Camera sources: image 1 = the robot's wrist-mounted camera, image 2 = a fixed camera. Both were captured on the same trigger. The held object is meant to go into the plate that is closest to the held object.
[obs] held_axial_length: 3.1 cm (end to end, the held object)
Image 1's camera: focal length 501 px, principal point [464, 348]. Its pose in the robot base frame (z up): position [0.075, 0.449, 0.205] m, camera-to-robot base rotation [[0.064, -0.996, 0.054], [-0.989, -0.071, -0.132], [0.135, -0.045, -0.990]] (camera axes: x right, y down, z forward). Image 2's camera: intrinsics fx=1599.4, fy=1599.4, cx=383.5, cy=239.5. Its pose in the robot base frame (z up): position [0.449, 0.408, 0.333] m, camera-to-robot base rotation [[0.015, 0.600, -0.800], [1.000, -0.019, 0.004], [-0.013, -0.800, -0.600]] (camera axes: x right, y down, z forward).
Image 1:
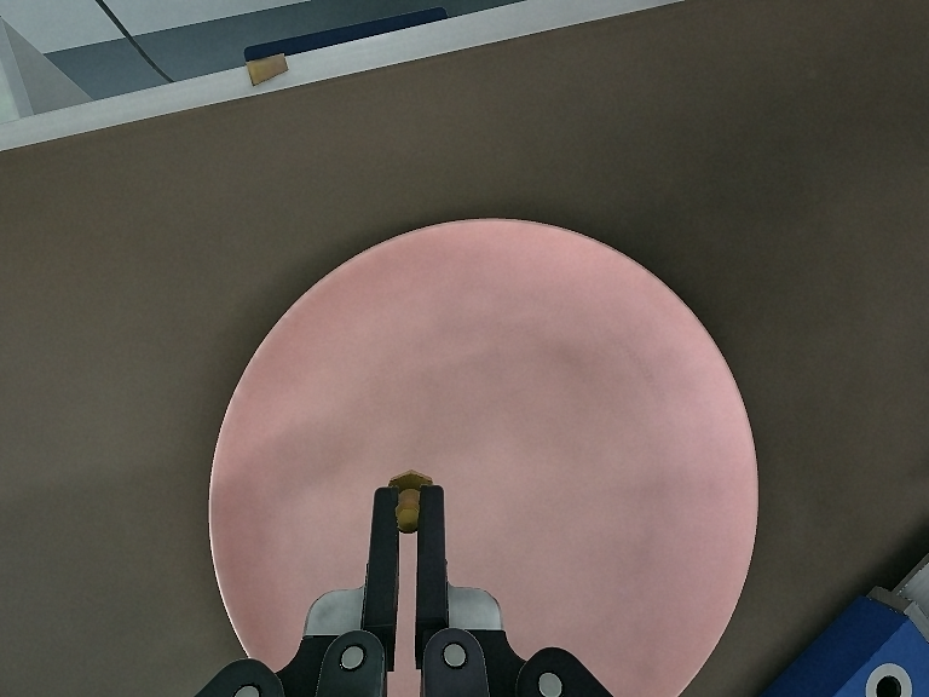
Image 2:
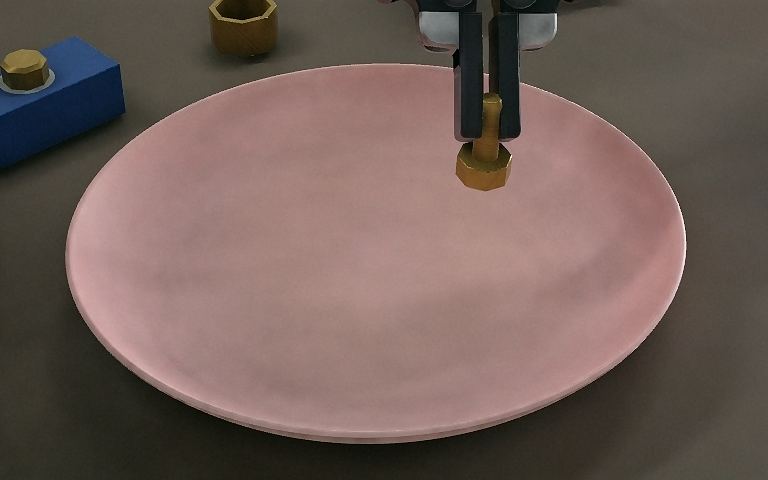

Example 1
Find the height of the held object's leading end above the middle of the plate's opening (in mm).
18.2 mm
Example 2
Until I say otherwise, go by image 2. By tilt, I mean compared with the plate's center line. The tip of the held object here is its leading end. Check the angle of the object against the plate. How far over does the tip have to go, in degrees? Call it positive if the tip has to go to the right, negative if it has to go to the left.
+3°
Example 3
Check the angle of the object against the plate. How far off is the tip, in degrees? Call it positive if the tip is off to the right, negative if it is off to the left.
-3°
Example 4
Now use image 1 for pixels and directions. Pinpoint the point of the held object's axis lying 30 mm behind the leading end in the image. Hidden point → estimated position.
[408, 518]
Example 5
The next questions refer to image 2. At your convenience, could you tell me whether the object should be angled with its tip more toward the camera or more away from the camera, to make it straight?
Toward
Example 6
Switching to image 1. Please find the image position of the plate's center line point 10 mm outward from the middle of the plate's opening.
[513, 501]
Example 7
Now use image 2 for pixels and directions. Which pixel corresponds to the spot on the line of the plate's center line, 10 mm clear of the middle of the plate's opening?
[372, 197]
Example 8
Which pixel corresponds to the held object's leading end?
[482, 177]
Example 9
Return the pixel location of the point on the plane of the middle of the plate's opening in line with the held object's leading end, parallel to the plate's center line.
[481, 224]
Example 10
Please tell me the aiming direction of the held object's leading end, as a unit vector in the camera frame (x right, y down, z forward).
[-0.05, 0.76, 0.65]
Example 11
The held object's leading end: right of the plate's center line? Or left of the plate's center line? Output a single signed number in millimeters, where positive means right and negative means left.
34.6
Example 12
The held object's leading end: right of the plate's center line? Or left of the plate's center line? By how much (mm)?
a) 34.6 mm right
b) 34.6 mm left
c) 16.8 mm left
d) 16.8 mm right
a
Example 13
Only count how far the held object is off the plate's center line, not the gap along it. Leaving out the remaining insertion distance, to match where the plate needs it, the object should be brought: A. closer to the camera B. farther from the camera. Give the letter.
B
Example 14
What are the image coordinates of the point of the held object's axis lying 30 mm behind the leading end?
[490, 99]
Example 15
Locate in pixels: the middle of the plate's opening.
[373, 222]
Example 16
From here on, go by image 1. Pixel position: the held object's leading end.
[411, 497]
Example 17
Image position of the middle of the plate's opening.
[507, 494]
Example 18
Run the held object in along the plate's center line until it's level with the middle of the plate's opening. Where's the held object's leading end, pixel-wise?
[409, 484]
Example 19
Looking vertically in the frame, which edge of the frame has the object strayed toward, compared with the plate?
The top edge
